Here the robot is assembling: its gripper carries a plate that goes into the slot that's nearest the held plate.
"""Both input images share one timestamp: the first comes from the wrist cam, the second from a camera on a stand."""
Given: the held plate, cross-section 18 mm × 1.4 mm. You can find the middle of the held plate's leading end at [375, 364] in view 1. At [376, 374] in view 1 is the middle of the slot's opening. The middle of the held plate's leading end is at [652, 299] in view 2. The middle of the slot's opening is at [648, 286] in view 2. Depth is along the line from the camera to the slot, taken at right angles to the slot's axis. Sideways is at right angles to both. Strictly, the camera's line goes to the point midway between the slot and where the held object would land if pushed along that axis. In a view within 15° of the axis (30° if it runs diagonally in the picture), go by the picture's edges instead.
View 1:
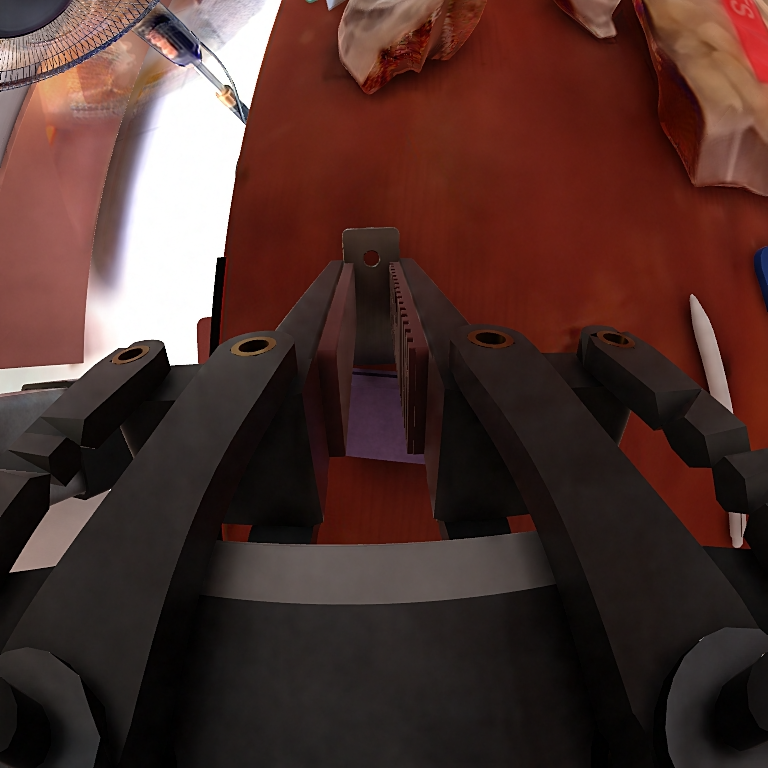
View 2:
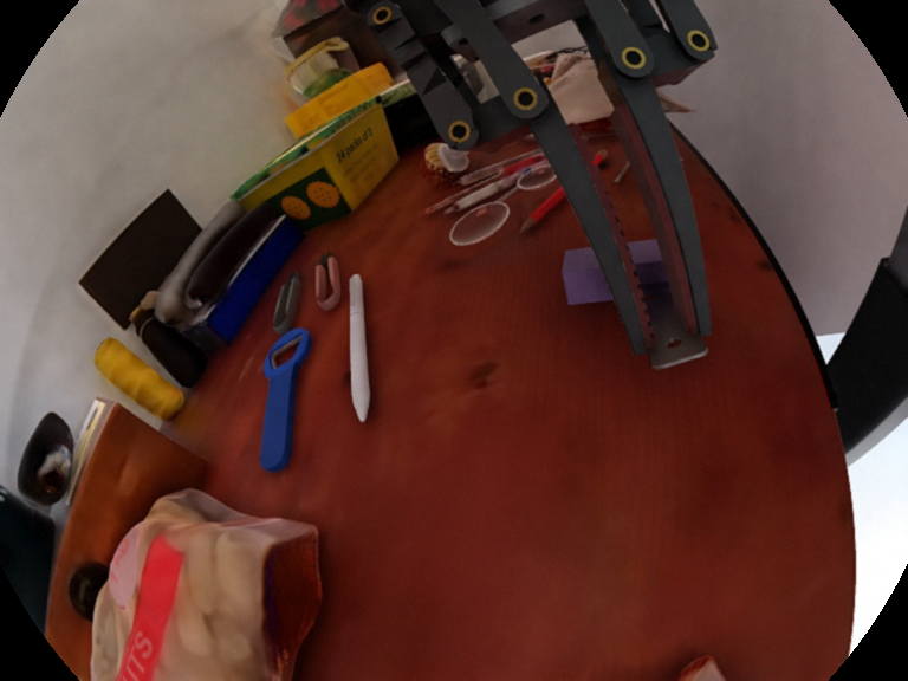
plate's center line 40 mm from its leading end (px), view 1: [371, 252]
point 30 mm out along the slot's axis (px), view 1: [378, 289]
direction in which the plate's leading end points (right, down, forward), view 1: [0.03, 0.87, 0.49]
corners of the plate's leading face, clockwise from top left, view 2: [632, 304], [671, 291], [672, 294], [633, 307]
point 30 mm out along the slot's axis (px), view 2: [660, 324]
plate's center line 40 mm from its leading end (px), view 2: [675, 347]
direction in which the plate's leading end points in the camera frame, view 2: [0.33, -0.46, 0.82]
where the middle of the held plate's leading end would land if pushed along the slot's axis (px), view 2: [652, 297]
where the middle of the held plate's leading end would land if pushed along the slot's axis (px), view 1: [375, 369]
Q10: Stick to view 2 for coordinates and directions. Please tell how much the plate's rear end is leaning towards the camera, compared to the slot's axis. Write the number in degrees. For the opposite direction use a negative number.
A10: 4
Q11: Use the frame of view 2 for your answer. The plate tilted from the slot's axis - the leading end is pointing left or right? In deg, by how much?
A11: left, 3 degrees
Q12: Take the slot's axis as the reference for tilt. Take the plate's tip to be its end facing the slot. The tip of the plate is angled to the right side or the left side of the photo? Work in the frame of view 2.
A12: It is angled to the left side.
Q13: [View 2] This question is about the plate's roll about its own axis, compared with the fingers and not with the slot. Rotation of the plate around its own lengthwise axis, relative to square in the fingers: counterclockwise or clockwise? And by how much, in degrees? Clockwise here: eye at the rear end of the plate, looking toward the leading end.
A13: counterclockwise, 2 degrees
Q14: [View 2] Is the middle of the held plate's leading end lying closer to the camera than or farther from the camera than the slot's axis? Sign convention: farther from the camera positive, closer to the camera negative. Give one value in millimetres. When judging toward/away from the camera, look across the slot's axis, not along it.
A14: 5.1
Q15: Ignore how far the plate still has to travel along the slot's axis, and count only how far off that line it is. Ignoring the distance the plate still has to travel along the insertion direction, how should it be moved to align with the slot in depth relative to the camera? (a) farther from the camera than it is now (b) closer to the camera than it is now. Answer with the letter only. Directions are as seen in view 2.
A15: b
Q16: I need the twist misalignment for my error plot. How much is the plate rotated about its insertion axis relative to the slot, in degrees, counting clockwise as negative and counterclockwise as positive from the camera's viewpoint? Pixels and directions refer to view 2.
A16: 12°
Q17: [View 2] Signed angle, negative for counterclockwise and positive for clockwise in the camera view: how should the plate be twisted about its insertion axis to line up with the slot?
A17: 12°
